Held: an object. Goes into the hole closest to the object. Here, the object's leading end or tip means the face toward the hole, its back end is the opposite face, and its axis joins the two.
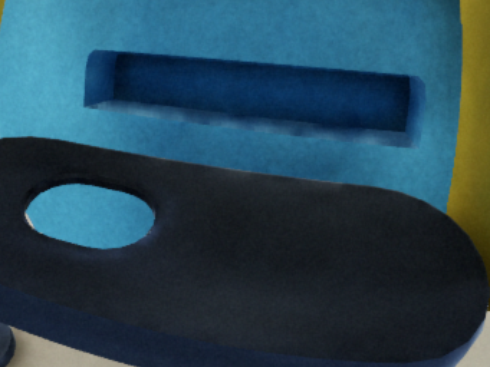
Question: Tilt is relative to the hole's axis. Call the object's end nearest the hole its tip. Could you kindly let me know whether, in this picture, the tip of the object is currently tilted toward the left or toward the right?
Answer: The tip is tilted toward the left.
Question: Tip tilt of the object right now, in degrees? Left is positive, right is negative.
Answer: +6°
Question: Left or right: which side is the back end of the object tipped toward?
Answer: Right
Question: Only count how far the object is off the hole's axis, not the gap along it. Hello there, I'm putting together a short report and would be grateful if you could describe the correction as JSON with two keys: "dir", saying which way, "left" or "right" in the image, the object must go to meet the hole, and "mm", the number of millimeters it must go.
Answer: {"dir": "left", "mm": 1.3}
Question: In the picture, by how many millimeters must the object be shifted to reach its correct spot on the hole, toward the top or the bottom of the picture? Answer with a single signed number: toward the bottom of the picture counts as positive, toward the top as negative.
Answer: -4.3 mm
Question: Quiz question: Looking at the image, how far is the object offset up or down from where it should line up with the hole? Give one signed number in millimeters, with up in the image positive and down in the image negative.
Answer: -4.3 mm
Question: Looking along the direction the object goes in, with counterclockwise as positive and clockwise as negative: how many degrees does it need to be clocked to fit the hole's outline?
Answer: 3°
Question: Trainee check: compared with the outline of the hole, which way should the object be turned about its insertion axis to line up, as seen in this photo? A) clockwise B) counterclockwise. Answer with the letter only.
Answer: B
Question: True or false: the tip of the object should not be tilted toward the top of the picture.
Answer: True
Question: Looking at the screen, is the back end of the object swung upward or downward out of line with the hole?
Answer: downward
